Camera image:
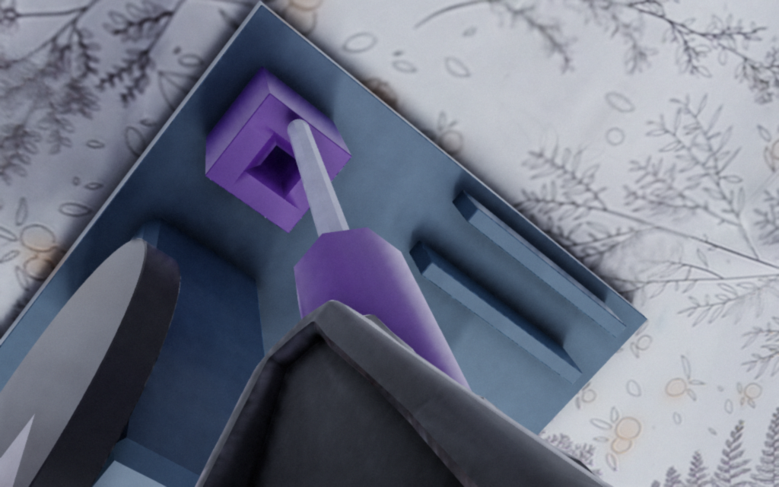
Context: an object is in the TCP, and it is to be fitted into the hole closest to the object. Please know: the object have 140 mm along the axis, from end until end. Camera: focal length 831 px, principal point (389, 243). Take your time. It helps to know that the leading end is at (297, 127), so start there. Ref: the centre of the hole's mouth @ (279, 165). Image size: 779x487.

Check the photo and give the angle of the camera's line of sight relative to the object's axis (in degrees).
16.1
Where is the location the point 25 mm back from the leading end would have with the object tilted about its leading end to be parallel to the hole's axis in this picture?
(308, 157)
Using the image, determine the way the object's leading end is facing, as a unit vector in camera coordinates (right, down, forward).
[-0.19, -0.39, 0.90]
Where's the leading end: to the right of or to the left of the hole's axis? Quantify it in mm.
6.9 mm right
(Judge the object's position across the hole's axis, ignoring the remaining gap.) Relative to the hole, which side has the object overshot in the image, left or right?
Right
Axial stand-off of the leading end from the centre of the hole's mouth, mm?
2.7 mm
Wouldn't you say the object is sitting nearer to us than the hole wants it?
Yes
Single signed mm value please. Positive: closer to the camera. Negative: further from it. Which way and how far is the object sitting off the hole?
8.8
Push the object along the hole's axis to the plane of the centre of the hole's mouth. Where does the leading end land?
(296, 124)
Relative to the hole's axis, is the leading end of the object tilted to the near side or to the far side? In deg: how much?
0.7 degrees to the near side
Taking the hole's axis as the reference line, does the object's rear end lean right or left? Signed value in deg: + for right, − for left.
-0.3
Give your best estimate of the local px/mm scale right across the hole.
4.1
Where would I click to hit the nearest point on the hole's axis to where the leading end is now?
(280, 169)
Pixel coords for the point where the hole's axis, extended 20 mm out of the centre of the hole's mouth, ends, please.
(285, 191)
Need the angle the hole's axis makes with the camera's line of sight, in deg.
17.6
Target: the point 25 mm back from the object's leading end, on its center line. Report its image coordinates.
(308, 158)
